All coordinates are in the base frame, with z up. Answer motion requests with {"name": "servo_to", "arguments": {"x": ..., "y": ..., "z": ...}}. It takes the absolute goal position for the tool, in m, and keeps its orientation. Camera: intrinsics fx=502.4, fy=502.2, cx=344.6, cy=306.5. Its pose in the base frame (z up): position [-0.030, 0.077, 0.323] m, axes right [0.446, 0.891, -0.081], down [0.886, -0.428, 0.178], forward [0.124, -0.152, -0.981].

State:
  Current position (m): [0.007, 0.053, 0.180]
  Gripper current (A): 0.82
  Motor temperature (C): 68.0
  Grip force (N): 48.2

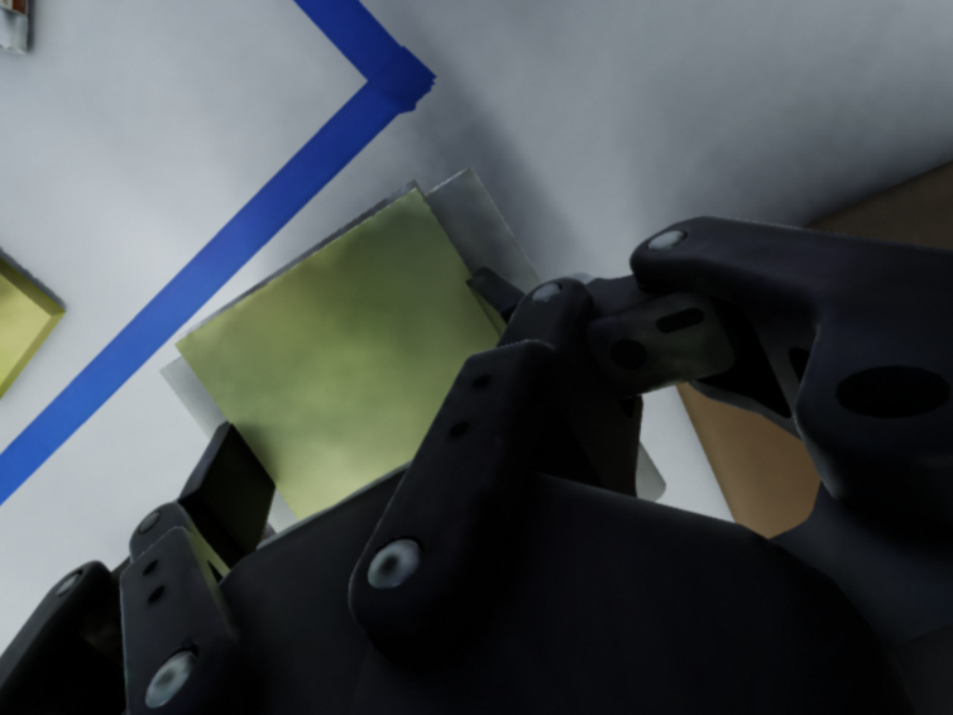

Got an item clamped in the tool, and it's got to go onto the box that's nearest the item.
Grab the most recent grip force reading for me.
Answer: 48.2 N
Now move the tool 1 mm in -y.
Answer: {"name": "servo_to", "arguments": {"x": 0.007, "y": 0.052, "z": 0.180}}
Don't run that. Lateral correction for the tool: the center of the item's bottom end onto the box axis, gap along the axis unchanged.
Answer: {"name": "servo_to", "arguments": {"x": 0.027, "y": 0.053, "z": 0.180}}
